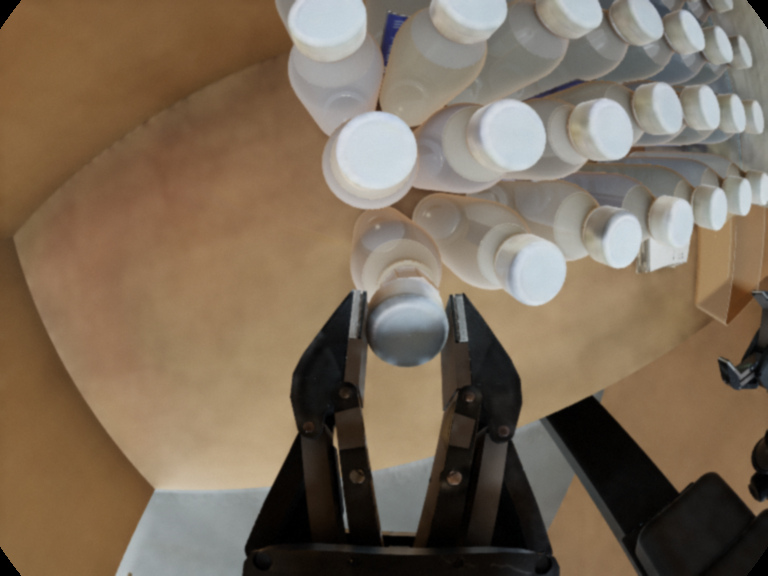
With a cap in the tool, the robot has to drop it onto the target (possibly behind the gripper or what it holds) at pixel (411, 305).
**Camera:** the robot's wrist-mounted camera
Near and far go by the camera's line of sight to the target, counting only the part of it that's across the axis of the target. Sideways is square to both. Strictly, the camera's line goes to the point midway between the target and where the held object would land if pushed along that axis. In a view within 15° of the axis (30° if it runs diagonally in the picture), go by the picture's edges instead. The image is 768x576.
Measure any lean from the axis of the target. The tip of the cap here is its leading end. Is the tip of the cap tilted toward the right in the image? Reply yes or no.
yes
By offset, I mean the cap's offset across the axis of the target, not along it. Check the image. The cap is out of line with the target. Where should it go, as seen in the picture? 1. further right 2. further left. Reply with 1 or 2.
1
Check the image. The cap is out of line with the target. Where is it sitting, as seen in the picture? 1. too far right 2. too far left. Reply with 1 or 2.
2
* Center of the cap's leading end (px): (405, 313)
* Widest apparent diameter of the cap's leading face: 77 px
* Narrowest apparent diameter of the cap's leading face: 68 px
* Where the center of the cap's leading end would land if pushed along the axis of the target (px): (404, 309)
